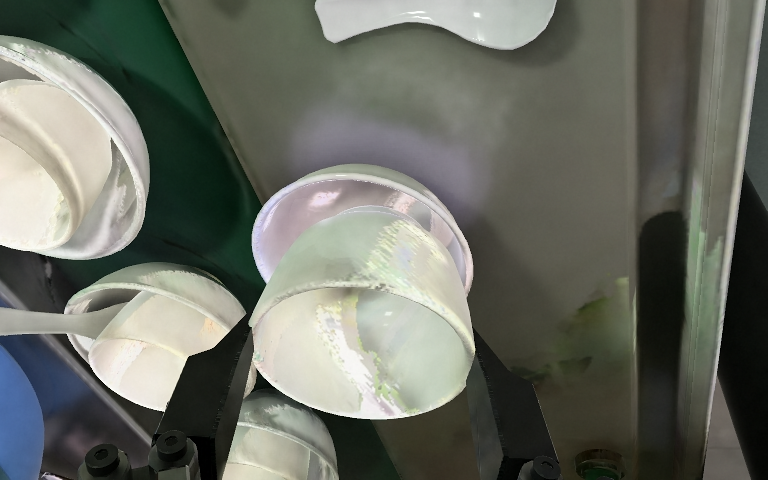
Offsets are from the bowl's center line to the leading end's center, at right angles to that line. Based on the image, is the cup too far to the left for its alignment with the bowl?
No

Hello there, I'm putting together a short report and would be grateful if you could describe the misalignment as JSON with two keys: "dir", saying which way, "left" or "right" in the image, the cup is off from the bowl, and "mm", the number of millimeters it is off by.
{"dir": "right", "mm": 4}

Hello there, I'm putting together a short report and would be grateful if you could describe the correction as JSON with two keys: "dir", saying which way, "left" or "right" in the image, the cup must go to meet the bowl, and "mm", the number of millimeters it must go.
{"dir": "left", "mm": 4}

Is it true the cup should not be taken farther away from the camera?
No

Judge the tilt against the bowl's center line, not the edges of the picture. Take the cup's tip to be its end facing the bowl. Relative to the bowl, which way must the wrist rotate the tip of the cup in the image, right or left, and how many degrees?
Right, 4 degrees

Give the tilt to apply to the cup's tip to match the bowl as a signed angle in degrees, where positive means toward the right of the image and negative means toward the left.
+4°

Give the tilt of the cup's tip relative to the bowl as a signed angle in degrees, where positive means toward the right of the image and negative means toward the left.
-4°
